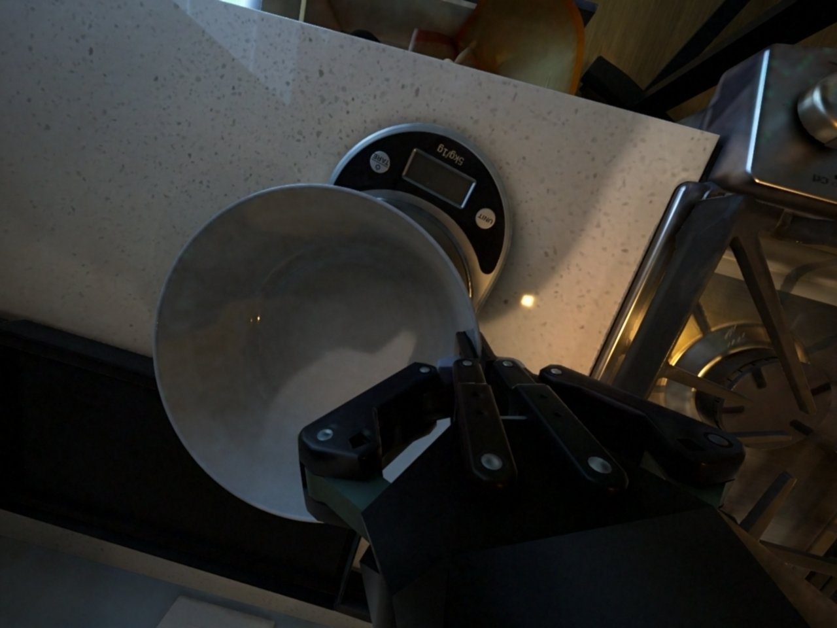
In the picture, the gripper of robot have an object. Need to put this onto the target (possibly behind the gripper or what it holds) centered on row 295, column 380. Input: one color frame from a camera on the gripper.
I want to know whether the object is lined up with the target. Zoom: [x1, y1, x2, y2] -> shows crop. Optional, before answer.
[200, 100, 680, 580]
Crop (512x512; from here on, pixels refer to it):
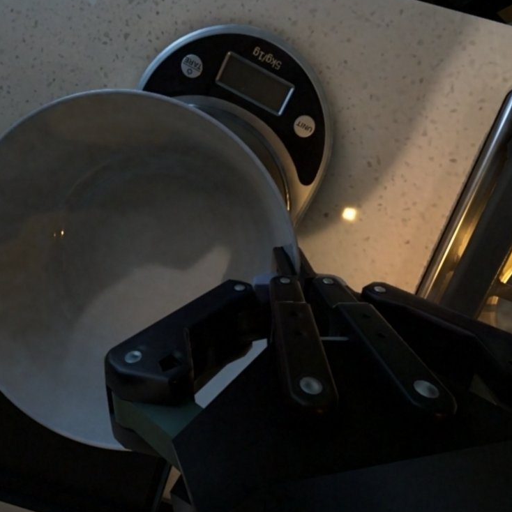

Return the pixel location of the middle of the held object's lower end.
(160, 255)

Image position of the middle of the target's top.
(192, 208)

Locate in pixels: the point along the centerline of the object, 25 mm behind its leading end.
(147, 261)

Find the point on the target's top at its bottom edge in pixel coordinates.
(195, 298)

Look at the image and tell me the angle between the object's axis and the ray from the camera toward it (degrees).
20°

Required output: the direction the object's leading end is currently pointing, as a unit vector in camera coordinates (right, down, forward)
[0.09, -0.07, 0.99]

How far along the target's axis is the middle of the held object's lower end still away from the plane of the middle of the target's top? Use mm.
Can't tell exactly from this far: about 4 to 28 mm. A closer look would help.

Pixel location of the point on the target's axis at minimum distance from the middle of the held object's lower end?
(187, 213)

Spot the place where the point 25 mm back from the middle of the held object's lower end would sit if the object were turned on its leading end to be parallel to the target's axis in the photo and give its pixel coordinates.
(149, 268)

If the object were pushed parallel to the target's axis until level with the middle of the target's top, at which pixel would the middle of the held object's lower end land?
(167, 247)

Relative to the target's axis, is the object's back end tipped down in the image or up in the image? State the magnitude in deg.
Up, 10°

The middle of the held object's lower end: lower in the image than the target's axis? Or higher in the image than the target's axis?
Lower
